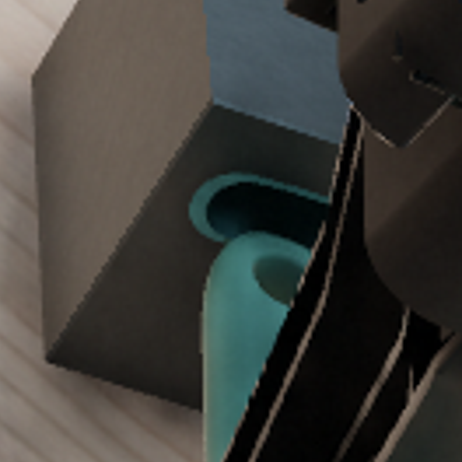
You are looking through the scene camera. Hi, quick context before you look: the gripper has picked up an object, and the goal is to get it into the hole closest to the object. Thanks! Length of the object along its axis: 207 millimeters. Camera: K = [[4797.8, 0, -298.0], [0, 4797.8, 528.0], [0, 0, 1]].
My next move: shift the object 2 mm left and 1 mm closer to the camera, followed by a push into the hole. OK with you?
Not yet. That move goes the wrong way. Shift the object 2 mm right and 1 mm closer to the camera. Then slide it straight in.
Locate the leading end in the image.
(270, 246)
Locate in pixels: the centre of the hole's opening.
(291, 226)
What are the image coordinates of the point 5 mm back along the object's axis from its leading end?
(273, 280)
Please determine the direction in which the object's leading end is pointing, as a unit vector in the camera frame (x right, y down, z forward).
[0.02, -0.69, 0.73]
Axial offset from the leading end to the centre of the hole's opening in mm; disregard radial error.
2 mm
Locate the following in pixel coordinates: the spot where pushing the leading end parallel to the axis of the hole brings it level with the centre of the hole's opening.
(269, 233)
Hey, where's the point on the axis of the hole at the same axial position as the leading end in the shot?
(292, 240)
